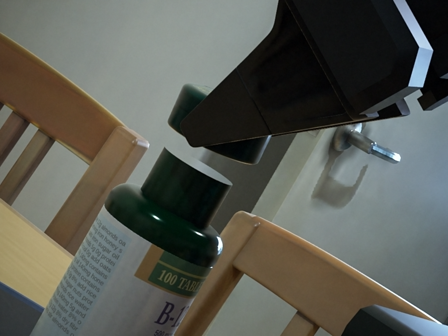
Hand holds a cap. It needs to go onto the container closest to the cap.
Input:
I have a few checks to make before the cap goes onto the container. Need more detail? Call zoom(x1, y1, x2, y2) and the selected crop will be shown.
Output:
zoom(120, 70, 280, 230)
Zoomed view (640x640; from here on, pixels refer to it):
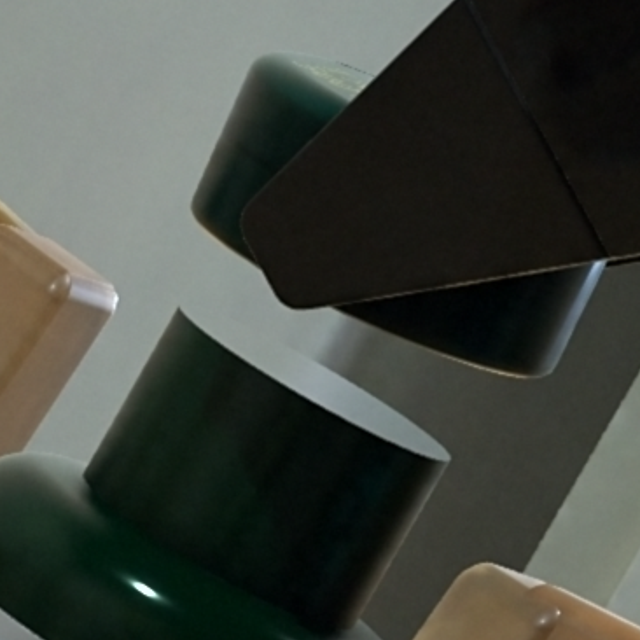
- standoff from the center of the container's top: 10.4 mm
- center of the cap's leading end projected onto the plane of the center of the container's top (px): (317, 383)
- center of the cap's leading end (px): (369, 292)
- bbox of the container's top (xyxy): [179, 303, 451, 460]

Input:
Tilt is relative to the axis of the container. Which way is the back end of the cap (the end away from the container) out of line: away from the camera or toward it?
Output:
Toward it

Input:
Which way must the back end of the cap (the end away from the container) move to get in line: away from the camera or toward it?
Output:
Away from the camera
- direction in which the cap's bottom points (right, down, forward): [-0.42, 0.89, 0.17]
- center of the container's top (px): (315, 381)
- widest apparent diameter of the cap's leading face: 399 px
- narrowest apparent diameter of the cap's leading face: 62 px
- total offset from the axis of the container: 0.5 mm
